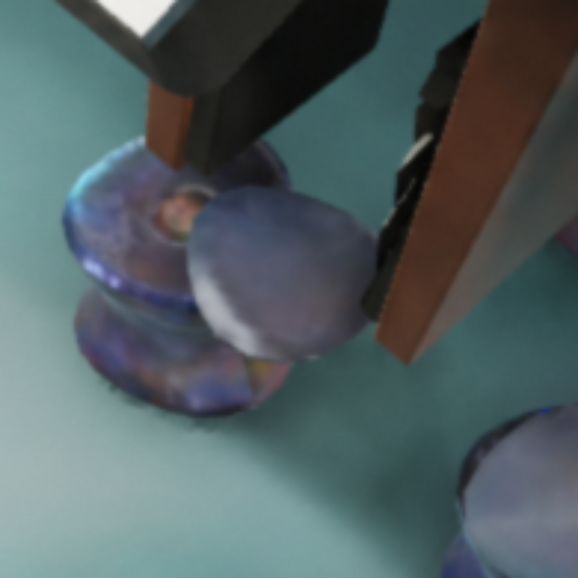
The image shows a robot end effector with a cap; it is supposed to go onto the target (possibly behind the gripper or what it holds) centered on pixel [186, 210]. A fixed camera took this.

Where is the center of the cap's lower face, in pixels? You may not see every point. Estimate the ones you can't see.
(285, 276)

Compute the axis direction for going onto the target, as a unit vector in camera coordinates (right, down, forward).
[-0.01, 0.55, 0.83]

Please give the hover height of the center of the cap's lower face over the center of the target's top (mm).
2.5

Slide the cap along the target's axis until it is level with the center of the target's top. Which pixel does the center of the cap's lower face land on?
(285, 290)

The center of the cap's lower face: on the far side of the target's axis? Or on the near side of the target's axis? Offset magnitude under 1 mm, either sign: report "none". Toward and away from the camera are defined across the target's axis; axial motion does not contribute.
Near side

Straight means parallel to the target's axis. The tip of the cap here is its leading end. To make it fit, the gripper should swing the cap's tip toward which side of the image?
Right

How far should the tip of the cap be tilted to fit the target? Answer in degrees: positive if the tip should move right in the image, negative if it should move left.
+9°

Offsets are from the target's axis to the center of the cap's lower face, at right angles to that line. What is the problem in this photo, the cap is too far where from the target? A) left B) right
B

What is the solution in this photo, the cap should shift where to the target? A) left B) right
A

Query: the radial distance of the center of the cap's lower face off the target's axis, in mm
13.4

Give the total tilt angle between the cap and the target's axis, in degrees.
9
